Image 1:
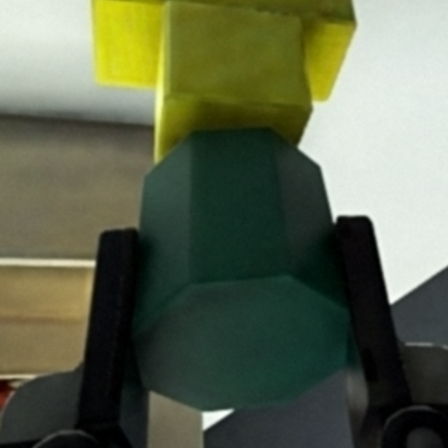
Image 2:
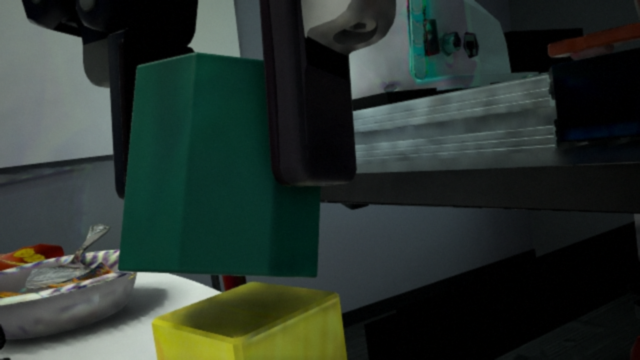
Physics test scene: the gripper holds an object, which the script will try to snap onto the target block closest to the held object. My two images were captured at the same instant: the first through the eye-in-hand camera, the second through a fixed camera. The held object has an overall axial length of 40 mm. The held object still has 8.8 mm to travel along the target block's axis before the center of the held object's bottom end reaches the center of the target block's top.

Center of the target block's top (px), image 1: (230, 147)
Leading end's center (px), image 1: (233, 198)
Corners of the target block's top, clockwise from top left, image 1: (162, 94), (317, 108), (283, 188), (152, 181)
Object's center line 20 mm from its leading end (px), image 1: (237, 265)
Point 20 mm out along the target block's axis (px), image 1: (234, 228)
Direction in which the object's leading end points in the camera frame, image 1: [-0.11, -0.66, 0.75]
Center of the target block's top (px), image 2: (245, 305)
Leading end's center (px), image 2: (219, 274)
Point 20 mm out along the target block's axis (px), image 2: (232, 214)
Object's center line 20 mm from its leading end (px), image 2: (225, 178)
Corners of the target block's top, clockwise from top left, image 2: (146, 319), (252, 280), (343, 291), (235, 342)
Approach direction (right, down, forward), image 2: [0.13, 0.99, 0.08]
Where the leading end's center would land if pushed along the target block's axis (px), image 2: (225, 316)
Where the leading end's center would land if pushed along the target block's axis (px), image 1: (232, 165)
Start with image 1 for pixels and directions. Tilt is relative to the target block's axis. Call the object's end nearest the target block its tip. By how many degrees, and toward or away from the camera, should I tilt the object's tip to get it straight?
17 degrees, toward the camera.
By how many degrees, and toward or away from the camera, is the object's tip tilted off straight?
17 degrees, away from the camera.
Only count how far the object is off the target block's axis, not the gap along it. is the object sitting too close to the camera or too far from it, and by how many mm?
too far from the camera, 6.7 mm
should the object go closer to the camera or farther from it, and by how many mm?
closer to the camera, 6.7 mm
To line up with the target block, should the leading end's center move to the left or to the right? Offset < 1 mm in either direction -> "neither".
neither
